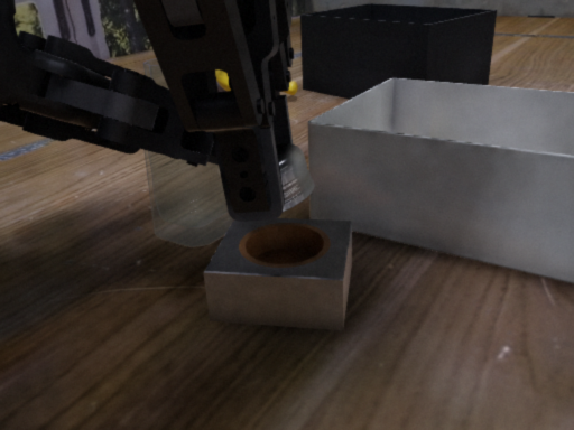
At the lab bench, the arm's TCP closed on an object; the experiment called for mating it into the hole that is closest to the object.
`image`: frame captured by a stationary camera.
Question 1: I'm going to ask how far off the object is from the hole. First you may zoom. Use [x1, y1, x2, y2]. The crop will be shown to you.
[200, 150, 340, 290]
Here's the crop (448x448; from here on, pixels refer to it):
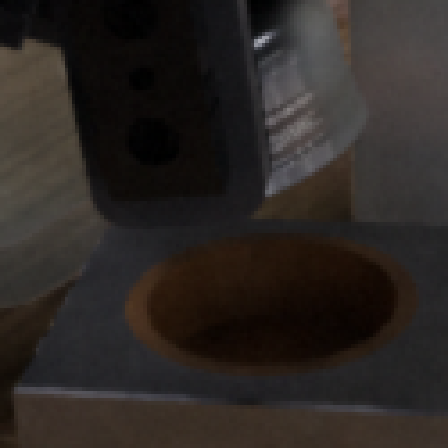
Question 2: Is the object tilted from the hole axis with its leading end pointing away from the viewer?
no
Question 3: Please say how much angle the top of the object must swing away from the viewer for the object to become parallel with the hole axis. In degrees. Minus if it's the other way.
-3
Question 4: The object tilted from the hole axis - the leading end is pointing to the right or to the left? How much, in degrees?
19° right
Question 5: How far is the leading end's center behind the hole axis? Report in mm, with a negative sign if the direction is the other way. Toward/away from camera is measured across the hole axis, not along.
+0.6
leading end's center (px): [252, 155]
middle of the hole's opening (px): [271, 298]
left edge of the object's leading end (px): [139, 199]
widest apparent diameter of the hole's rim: 251 px
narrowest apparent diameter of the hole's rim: 123 px
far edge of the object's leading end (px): [252, 113]
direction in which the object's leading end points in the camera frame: [0.37, 0.85, 0.37]
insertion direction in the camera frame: [0.04, 0.90, 0.44]
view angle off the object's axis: 70°
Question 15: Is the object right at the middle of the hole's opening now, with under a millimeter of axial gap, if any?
no
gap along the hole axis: 21.9 mm
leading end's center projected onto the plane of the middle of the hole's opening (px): [260, 297]
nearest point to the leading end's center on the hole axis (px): [264, 157]
